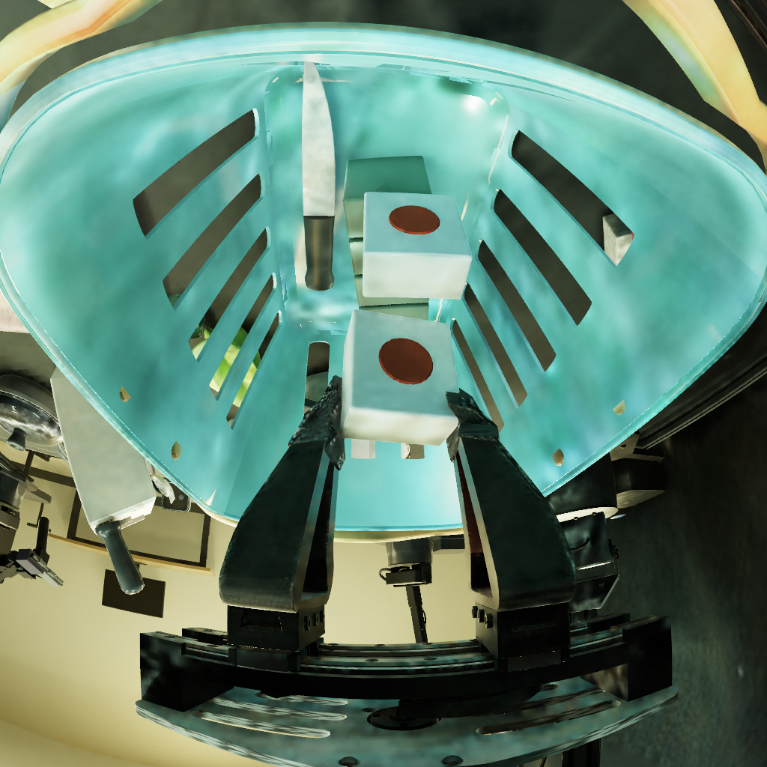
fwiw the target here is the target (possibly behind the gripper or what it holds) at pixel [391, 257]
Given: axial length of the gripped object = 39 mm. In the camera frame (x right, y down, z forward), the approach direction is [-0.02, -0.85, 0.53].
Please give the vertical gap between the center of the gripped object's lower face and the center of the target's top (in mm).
44 mm

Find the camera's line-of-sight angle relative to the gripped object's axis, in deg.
50.0 degrees

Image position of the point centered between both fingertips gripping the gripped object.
[393, 392]

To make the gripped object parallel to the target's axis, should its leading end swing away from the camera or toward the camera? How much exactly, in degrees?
toward, 0.6 degrees

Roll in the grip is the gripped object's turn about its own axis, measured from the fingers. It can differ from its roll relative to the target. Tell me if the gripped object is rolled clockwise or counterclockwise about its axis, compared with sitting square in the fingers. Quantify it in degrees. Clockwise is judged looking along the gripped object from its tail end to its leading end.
clockwise, 17.8 degrees

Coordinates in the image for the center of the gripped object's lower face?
[395, 333]

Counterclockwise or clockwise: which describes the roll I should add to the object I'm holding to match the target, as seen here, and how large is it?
Counterclockwise, 16.7°.

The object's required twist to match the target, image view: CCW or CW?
CCW

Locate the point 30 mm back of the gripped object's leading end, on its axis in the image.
[398, 404]

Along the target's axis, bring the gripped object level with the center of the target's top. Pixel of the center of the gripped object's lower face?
[391, 256]

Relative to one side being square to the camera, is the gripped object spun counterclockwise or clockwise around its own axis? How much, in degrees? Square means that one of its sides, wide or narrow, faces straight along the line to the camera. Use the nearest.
clockwise, 16.7 degrees

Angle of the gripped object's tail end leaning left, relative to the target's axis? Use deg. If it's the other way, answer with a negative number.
0.3

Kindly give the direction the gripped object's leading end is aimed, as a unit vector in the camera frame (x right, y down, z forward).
[-0.02, -0.84, 0.54]

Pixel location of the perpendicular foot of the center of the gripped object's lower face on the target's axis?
[395, 334]

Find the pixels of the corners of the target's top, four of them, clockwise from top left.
[347, 242], [432, 237], [431, 272], [353, 276]

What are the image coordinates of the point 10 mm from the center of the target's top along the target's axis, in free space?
[392, 272]
